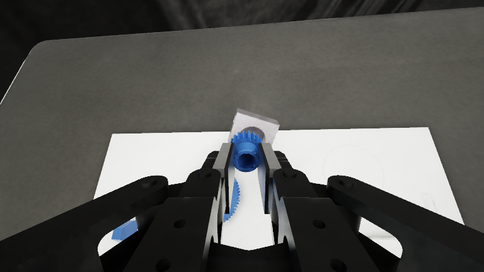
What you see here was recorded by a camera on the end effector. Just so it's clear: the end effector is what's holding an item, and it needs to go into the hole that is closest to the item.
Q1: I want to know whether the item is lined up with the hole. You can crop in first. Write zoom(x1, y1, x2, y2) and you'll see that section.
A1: zoom(200, 70, 300, 170)
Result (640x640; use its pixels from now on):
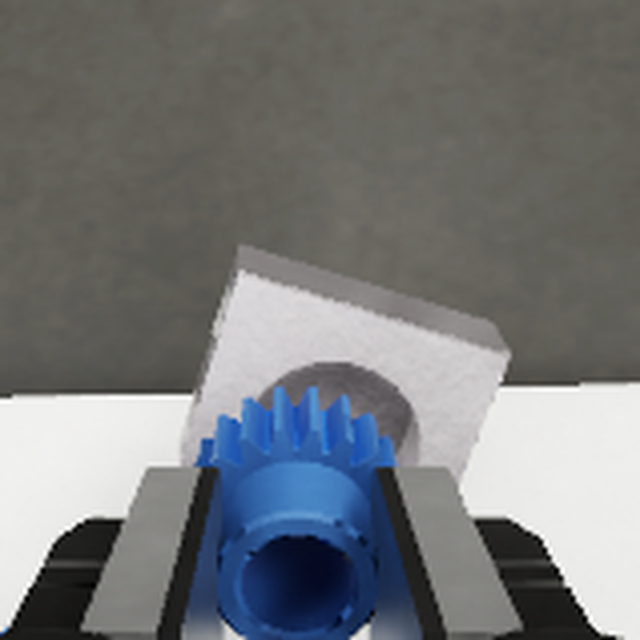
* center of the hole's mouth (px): x=331, y=446
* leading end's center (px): x=295, y=482
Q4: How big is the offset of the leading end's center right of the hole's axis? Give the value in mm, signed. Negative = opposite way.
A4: -4
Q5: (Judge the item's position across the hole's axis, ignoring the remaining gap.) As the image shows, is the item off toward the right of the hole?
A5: No
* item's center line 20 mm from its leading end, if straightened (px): x=299, y=571
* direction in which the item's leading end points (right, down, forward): [0.01, -0.42, 0.91]
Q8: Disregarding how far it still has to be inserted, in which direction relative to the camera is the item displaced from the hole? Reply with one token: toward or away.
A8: toward
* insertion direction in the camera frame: [0.00, -0.36, 0.93]
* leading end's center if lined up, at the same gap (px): x=342, y=543
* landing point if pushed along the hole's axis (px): x=292, y=394
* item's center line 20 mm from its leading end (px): x=298, y=585
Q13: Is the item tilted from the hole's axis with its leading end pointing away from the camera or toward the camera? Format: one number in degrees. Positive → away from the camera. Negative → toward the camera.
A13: -4.1
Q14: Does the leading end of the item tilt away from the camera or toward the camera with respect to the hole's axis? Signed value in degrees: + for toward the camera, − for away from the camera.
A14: 4.1
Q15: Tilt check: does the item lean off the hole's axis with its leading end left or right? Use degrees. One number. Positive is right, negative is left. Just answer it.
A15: 0.7
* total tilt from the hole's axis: 4.1 degrees
